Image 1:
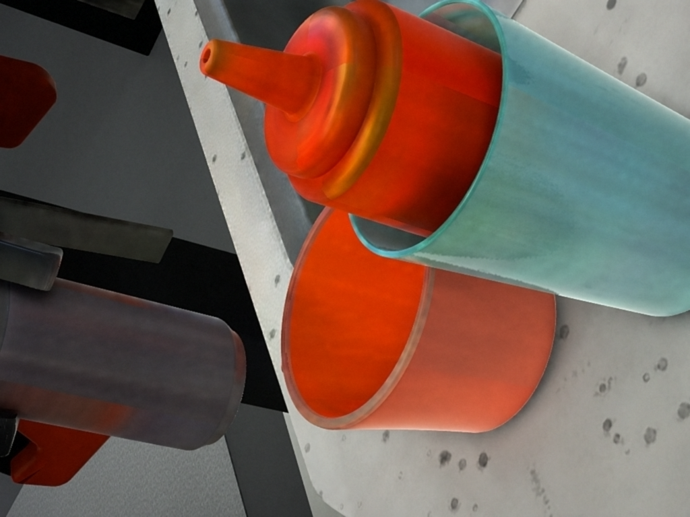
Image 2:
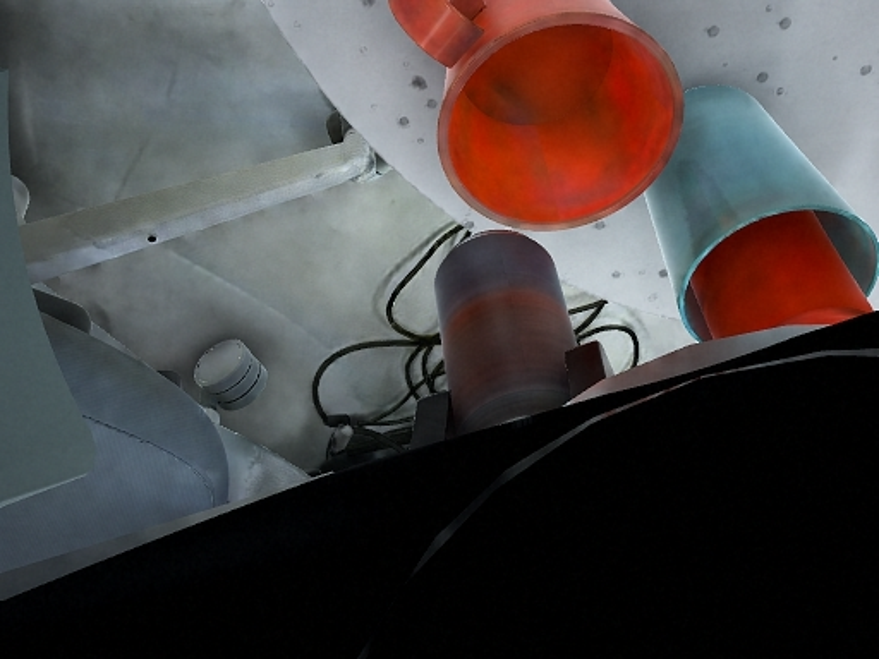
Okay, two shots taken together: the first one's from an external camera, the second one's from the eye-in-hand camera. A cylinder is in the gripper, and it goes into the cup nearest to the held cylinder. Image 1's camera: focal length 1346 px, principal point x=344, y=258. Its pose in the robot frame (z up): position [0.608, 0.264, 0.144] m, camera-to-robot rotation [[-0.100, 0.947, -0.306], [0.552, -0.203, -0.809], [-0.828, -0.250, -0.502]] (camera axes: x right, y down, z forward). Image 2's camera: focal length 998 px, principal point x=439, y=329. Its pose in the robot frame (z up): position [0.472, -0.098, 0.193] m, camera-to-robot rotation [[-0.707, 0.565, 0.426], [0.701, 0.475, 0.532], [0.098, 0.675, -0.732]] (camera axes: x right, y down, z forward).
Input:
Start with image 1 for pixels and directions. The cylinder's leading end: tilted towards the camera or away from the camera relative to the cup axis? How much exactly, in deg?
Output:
0°
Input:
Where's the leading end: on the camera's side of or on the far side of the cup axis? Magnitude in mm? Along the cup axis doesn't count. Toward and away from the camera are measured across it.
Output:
Camera's side, 6 mm
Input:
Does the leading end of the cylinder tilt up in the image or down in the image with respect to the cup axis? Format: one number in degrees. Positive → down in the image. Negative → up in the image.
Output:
0
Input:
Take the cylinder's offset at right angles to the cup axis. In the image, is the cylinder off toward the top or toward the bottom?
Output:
Bottom
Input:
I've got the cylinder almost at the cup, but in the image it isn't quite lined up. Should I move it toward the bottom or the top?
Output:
top
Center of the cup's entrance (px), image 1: x=349, y=296
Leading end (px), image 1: x=217, y=387
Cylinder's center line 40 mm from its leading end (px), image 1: x=31, y=345
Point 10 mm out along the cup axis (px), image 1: x=311, y=285
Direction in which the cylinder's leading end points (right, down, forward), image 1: [0.83, 0.24, 0.50]
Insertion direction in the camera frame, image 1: [0.83, 0.25, 0.50]
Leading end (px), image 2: x=493, y=271
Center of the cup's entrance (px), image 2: x=561, y=132
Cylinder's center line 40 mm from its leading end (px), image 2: x=520, y=402
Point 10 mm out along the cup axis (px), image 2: x=569, y=155
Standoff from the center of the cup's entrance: 29 mm
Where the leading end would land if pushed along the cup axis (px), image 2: x=477, y=198
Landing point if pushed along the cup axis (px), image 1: x=333, y=413
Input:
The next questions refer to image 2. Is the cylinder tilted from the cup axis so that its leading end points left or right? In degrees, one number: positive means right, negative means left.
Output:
0
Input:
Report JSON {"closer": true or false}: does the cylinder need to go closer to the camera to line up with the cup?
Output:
{"closer": true}
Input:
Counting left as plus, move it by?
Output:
-24 mm
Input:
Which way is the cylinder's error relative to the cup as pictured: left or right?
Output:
Left
